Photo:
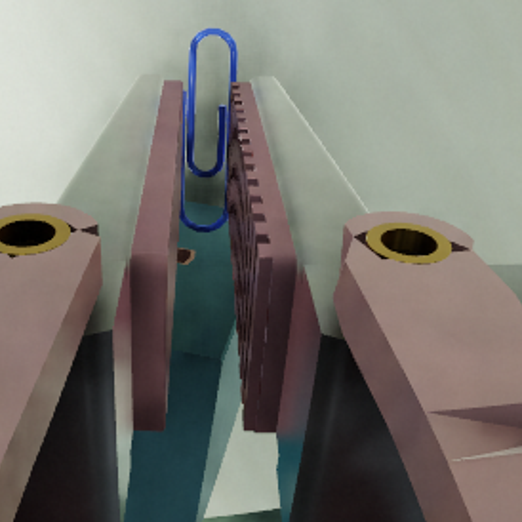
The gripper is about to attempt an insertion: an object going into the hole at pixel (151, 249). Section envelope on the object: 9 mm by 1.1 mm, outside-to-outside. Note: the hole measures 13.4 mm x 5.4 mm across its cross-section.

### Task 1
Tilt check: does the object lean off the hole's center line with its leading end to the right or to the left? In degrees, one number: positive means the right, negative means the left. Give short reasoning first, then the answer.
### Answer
Leading end at [202, 232]
30 mm back along its center line: [208, 50]
If it were straight, that would be at [223, 51]
The difference has a component of 15.3 px to the left
At about 6.5 px/mm, that's 15.3 / 6.5 = 2.4 mm
Its back end leans asin(2.4 / 30) = 5° that way, so its leading end points to the right
Answer: +5
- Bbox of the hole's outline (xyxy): [108, 236, 193, 263]
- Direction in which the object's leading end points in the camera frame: [-0.01, 0.96, 0.28]

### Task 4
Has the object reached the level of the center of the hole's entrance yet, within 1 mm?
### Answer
No
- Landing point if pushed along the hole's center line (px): [200, 254]
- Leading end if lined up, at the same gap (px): [153, 227]
